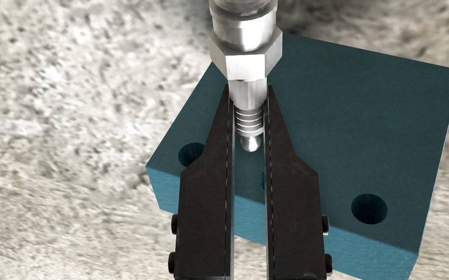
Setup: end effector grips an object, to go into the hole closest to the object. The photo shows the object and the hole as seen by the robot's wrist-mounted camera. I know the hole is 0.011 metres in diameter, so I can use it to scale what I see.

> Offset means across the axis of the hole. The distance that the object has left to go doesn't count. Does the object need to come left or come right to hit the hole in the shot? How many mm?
Right, 7.7 mm
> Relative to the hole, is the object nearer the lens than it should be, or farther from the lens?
Farther
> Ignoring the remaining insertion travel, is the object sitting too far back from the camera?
Yes.
